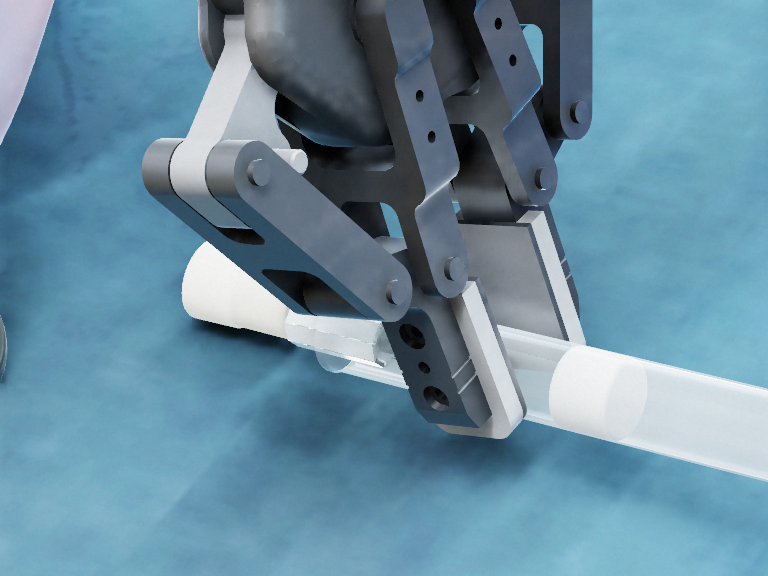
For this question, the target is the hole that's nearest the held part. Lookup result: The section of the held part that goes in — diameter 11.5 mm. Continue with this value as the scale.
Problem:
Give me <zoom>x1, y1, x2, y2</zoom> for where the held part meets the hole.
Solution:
<zoom>240, 240, 400, 400</zoom>
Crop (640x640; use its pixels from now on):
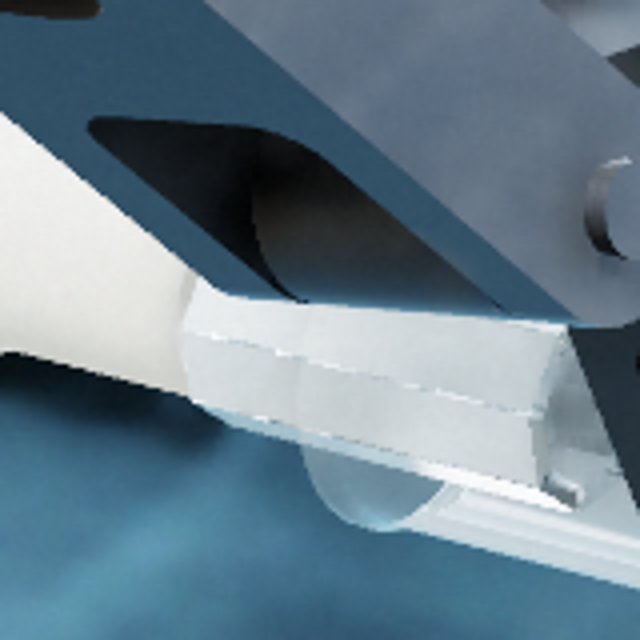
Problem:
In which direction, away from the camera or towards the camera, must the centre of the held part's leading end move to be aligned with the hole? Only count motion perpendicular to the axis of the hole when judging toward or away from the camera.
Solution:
away
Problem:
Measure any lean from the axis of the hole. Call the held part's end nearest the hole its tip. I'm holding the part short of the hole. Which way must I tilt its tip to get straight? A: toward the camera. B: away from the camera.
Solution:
A
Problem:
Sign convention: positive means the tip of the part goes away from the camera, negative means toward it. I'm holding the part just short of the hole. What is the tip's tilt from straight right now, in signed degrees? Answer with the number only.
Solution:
7
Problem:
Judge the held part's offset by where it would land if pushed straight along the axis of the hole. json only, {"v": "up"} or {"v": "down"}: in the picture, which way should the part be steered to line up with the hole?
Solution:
{"v": "up"}
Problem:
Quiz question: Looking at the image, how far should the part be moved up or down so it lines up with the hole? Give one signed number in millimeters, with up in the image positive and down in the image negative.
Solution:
+2.1 mm
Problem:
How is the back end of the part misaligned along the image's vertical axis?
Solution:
Tilted up
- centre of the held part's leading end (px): (246, 320)
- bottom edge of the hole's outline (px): (201, 385)
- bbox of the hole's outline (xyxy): [176, 173, 298, 385]
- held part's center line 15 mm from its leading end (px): (457, 372)
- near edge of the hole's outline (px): (187, 261)
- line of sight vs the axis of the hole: 62°
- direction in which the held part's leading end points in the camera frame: [-0.81, -0.19, 0.55]
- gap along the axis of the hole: 4.6 mm
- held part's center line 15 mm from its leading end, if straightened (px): (467, 396)
